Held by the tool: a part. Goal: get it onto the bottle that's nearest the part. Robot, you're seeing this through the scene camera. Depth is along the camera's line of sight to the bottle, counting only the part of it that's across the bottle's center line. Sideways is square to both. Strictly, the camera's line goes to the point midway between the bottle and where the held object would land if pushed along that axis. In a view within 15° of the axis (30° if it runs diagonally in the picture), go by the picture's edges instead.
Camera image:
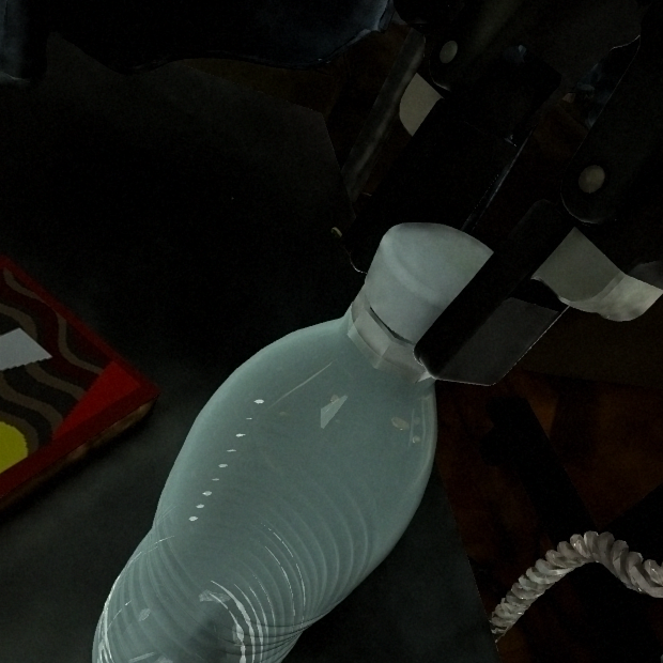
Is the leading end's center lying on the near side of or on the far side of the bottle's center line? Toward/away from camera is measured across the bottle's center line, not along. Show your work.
Leading end at (430, 304), bottle at (413, 313)
Gap along the axis ≈ 3.4 mm
Pushed straight on, it lands at (422, 316)
Its miss has a component of 2.4 px to the far side
Scale that way ≈ 2.59 px/mm
Offset = 2.4 / 2.59 = 0.9 mm
So: far side

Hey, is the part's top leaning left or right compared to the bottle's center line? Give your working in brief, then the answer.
Leading end at (430, 304)
10 mm back along its center line: (448, 268)
If it were straight, that would be at (454, 270)
The difference has a component of 5.7 px left
At about 4.94 px/mm, that's 5.7 / 4.94 = 1.2 mm
Its top leans asin(1.2 / 10) = 7° that way, so its leading end points right
So: left
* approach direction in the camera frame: [-0.46, 0.67, 0.58]
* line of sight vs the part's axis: 56 degrees
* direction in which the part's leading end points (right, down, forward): [-0.35, 0.72, 0.60]
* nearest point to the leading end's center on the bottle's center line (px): (421, 302)
